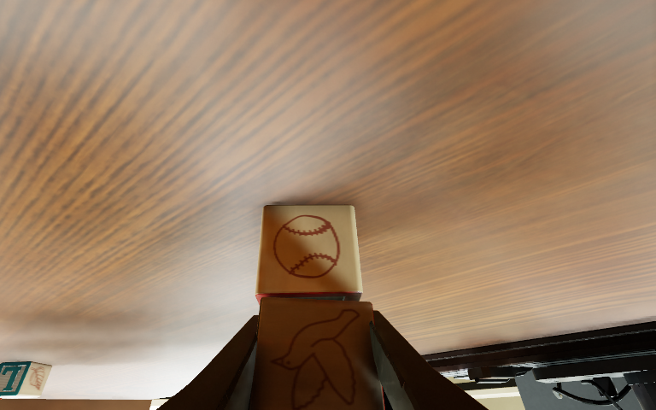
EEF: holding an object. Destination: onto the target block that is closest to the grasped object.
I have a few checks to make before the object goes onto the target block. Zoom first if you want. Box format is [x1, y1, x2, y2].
[180, 220, 370, 410]
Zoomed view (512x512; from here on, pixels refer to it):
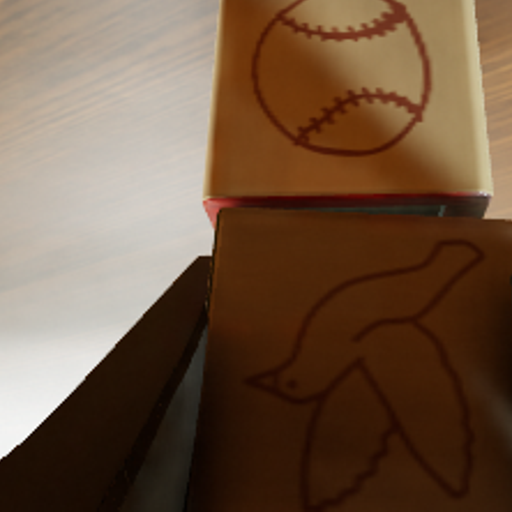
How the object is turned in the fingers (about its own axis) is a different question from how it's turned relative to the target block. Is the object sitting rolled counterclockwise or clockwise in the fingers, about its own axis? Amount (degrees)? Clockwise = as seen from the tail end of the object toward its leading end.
clockwise, 8.4 degrees
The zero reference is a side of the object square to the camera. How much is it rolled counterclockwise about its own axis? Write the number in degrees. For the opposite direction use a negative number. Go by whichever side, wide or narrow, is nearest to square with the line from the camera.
-6.9
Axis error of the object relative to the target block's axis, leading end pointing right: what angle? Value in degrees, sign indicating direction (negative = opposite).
1.0
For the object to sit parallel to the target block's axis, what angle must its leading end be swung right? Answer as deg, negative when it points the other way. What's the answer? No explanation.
-1.0
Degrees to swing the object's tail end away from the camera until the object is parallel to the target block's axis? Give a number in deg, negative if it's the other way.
6.8
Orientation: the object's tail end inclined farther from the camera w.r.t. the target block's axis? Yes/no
no
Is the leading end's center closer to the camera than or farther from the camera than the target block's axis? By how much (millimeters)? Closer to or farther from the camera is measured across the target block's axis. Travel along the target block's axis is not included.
farther, 0.2 mm
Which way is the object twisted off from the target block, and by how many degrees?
Clockwise, 6.7°
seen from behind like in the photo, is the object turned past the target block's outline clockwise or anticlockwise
clockwise
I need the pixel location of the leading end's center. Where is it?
(354, 262)
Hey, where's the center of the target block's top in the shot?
(348, 239)
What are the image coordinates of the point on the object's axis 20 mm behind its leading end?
(352, 463)
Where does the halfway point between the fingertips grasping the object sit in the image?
(368, 290)
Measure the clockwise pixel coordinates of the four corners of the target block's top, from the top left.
(196, 200), (497, 194), (464, 268), (230, 274)
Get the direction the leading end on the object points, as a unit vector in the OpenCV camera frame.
[-0.03, -0.76, 0.65]
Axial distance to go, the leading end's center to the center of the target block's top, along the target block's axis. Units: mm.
2.6 mm
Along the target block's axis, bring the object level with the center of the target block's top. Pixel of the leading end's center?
(354, 239)
